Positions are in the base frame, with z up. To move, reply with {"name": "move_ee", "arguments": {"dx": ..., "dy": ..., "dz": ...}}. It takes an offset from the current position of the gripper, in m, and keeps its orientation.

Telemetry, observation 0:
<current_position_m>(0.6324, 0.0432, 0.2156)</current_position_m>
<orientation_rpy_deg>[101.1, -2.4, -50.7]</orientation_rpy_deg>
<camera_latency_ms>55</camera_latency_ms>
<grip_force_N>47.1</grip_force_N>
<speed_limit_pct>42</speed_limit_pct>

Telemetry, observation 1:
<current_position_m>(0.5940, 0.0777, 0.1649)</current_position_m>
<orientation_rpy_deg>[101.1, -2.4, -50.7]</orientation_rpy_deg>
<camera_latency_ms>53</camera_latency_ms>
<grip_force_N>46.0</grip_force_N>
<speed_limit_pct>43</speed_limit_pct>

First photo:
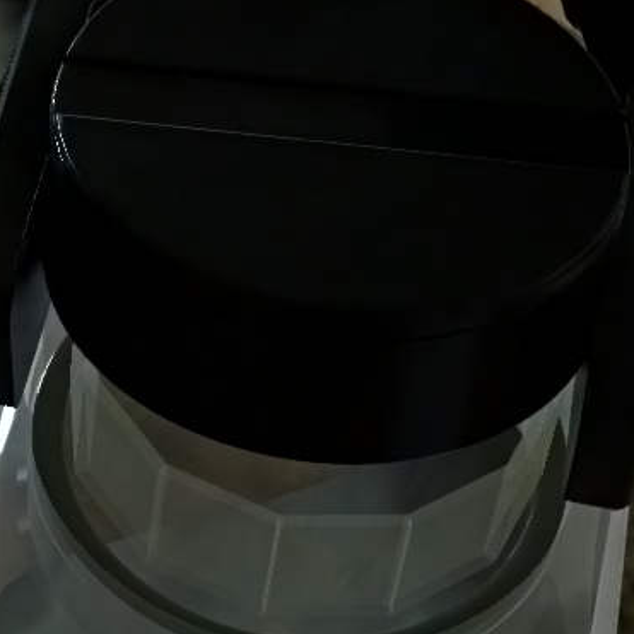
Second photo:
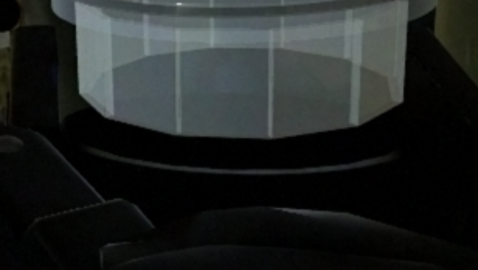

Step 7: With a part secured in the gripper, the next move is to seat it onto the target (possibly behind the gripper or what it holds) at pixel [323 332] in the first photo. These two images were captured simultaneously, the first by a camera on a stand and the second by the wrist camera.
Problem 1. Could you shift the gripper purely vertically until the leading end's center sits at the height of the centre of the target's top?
{"name": "move_ee", "arguments": {"dx": 0.0000, "dy": 0.0000, "dz": -0.0054}}

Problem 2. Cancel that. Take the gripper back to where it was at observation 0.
{"name": "move_ee", "arguments": {"dx": 0.0384, "dy": -0.0345, "dz": 0.0507}}

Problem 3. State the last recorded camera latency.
53 ms
